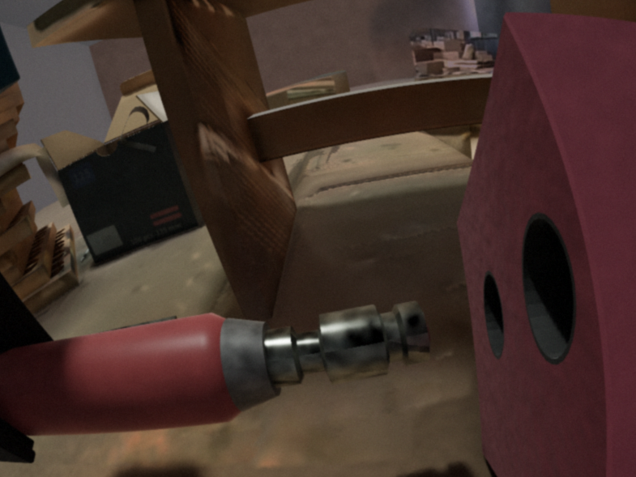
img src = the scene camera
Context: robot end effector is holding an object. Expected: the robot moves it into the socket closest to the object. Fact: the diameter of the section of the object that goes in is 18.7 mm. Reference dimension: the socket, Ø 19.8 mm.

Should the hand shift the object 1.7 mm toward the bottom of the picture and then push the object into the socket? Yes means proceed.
No. That move goes the wrong way. Swing the object's rear end 4.9 degrees toward the top of the picture and 11.6 degrees to the far side, pivoting on its leading end. Shift the object 1.7 mm toward the top of the picture. Then guide it straight in.
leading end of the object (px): (424, 330)
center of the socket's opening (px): (492, 315)
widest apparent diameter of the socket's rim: 82 px
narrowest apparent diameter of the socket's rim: 17 px
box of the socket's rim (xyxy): [484, 274, 503, 355]
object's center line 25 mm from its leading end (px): (321, 350)
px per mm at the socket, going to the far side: 0.8
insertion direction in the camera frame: [0.98, -0.12, -0.18]
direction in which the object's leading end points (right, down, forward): [0.98, -0.18, 0.03]
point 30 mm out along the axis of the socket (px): (371, 329)
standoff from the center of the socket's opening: 17.2 mm
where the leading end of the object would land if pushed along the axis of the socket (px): (493, 322)
